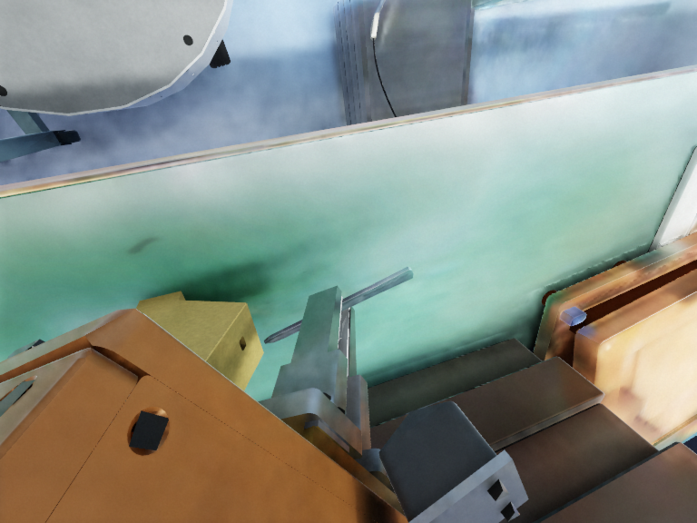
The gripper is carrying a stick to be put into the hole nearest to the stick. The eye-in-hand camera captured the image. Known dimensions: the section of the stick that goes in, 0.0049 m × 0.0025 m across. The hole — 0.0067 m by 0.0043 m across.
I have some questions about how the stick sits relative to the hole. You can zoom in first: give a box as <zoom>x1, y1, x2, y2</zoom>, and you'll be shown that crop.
<zoom>210, 300, 310, 400</zoom>
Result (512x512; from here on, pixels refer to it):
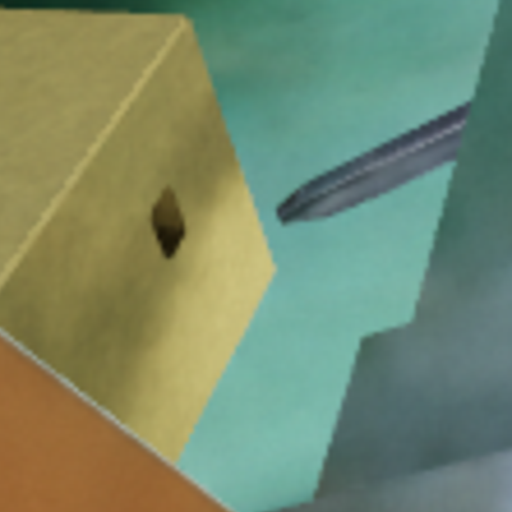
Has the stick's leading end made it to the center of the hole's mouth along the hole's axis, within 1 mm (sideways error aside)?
no
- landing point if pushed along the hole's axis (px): (206, 211)
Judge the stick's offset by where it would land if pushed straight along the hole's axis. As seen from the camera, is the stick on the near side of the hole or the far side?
far
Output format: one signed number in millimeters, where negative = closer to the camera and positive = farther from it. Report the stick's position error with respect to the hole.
7.0
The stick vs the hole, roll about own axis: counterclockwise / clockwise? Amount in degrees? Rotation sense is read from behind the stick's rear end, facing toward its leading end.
Unclear from this view: probably between 1 degree counterclockwise and 43 degrees counterclockwise. A closer look or another angle would help.
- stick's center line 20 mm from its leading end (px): (455, 132)
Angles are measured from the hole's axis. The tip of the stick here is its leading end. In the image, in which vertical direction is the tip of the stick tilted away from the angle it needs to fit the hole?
Down
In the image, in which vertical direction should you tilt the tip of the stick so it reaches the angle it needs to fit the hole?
Up
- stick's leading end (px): (281, 216)
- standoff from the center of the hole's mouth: 8.1 mm
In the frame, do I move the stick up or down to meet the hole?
down
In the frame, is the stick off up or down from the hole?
up
